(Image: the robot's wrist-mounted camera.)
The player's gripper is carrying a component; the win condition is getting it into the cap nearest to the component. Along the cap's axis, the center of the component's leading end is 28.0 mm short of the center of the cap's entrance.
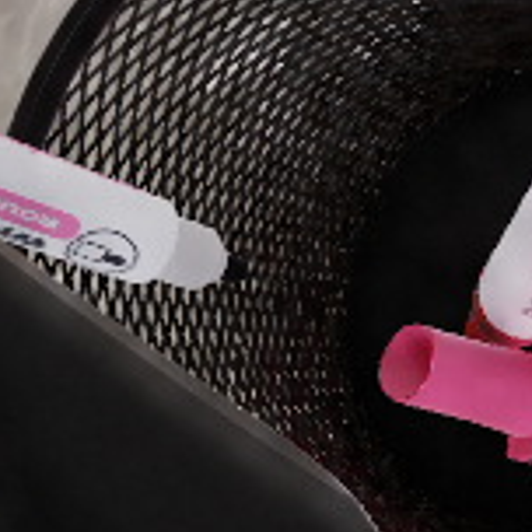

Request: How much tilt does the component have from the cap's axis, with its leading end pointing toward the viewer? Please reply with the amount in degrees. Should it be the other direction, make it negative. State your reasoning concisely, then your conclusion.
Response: Leading end at (249, 275)
30 mm back along its center line: (37, 200)
If it were straight, that would be at (23, 194)
The difference has a component of 13.2 px toward the viewer
At about 3.17 px/mm, that's 13.2 / 3.17 = 4.2 mm
Its rear end leans asin(4.2 / 30) = 8° that way, so its leading end points away from the viewer
Answer: -8

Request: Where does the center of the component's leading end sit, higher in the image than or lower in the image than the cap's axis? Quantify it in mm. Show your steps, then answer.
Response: Leading end at (249, 275), cap at (406, 362)
Gap along the axis ≈ 28.0 mm
Pushed straight in, it lands at (419, 330)
Its miss has a component of 34.8 px toward the top of the picture
Scale that way ≈ 7.69 px/mm
Offset = 34.8 / 7.69 = 4.5 mm
Answer: Higher, 4.5 mm
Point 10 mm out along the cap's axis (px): (349, 346)
